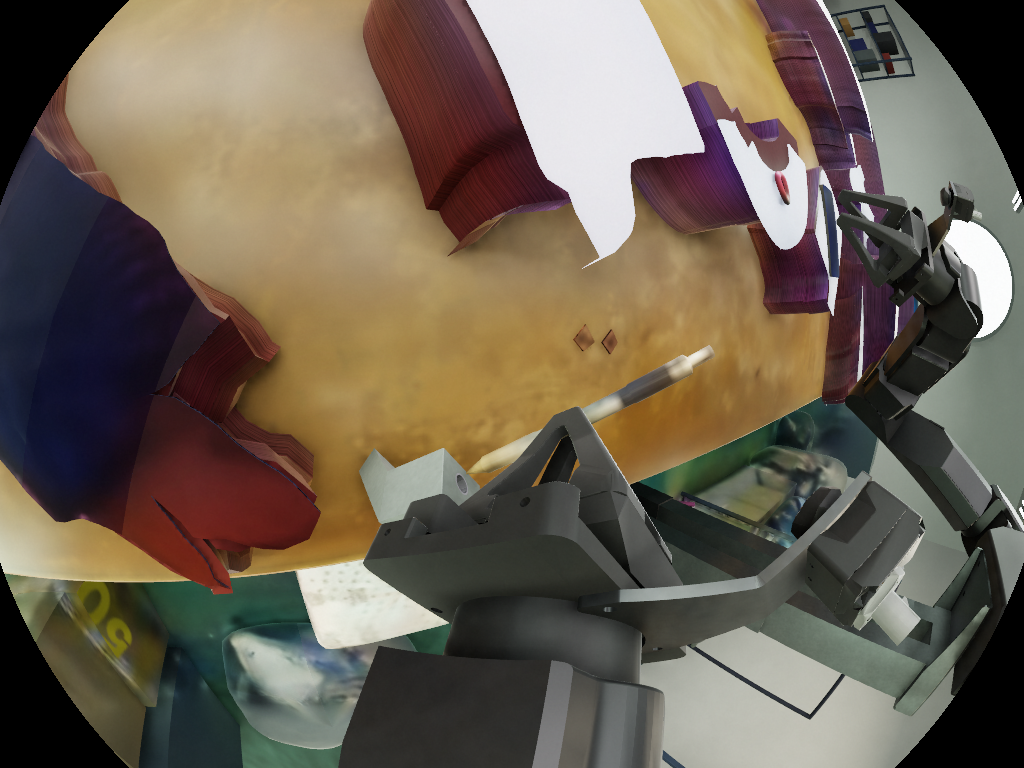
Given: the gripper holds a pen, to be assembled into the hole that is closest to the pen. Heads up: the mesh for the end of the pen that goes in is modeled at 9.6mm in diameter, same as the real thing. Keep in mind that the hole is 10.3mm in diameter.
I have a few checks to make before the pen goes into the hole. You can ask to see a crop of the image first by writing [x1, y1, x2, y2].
[440, 430, 540, 530]
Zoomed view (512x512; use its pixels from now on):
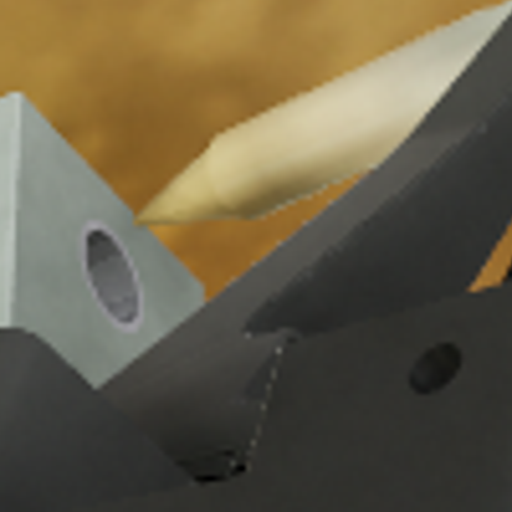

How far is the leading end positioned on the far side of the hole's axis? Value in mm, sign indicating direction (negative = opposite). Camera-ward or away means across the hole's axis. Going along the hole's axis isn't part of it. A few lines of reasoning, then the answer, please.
Leading end at (136, 222), hole at (112, 276)
Gap along the axis ≈ 0.8 mm
Pushed straight in, it lands at (130, 225)
Its miss has a component of 35.6 px to the far side
Scale that way ≈ 3.9 px/mm
Offset = 35.6 / 3.9 = 9.1 mm
Answer: 9.1

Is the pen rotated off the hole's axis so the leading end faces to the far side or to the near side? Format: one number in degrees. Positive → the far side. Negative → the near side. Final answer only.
8

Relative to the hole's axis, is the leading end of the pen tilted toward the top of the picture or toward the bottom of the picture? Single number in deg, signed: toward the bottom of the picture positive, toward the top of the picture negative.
2

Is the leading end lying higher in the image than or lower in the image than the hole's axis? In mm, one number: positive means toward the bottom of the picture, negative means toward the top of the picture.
-4.3

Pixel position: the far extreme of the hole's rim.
(131, 268)

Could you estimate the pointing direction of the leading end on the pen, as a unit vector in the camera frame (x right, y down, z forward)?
[-0.83, 0.46, 0.32]

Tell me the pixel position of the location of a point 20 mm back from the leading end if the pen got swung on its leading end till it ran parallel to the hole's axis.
(303, 155)
